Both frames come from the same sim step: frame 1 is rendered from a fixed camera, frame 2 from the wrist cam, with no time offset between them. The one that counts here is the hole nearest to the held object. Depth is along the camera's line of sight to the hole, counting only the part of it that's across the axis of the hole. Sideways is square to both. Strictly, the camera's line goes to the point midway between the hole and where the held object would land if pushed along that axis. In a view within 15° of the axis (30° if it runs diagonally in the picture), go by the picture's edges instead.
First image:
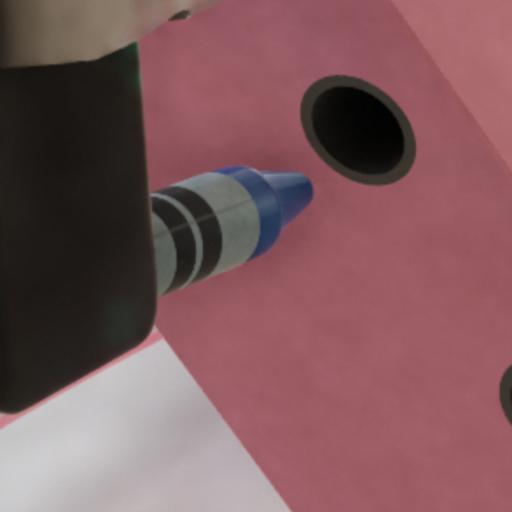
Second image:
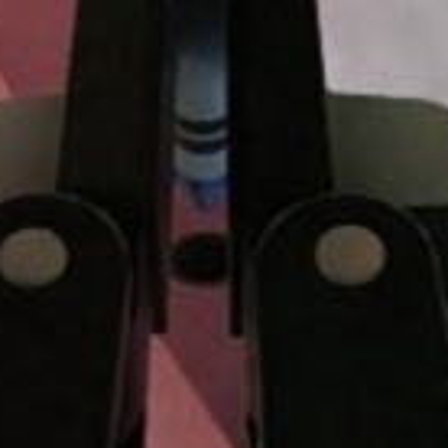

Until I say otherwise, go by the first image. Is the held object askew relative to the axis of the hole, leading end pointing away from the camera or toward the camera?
away

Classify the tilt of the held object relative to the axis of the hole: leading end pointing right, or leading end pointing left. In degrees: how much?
15° right
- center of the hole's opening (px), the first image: [357, 130]
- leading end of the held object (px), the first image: [302, 188]
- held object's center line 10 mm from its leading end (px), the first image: [238, 213]
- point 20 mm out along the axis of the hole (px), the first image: [244, 260]
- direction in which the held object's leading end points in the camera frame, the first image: [0.49, -0.20, 0.85]
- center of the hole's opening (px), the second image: [206, 258]
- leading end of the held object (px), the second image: [206, 204]
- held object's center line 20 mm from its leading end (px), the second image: [203, 118]
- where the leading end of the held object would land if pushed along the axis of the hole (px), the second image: [207, 259]
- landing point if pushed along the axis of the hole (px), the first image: [355, 128]
